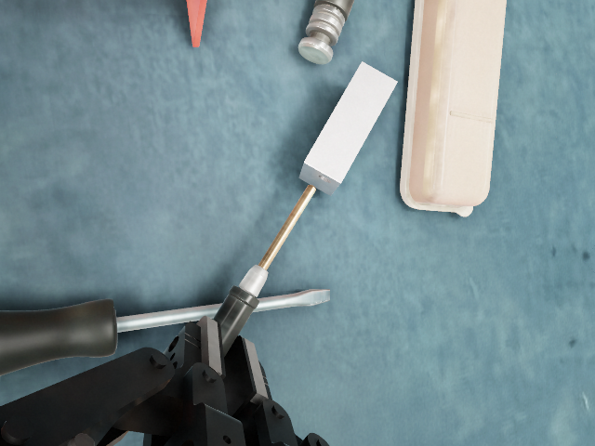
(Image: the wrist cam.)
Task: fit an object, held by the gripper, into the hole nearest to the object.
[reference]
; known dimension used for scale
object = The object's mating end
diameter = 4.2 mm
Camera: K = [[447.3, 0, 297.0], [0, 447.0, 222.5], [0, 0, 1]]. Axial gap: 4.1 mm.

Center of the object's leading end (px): (313,185)
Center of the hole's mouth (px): (324,179)
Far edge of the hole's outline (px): (323,180)
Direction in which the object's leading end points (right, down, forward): [0.51, -0.83, 0.24]
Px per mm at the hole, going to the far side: 0.6
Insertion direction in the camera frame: [0.49, -0.86, 0.15]
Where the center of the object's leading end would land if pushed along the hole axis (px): (317,178)

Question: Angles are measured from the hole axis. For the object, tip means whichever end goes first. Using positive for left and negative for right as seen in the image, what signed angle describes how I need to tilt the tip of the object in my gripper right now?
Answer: 2°

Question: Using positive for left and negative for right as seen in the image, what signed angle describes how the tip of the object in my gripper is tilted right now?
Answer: -2°

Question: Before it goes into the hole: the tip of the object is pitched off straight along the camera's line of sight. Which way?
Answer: Away from the lens

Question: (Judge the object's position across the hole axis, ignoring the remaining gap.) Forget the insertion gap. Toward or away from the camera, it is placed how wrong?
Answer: Too far away from the camera

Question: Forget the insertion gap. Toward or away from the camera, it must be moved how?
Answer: Toward the camera
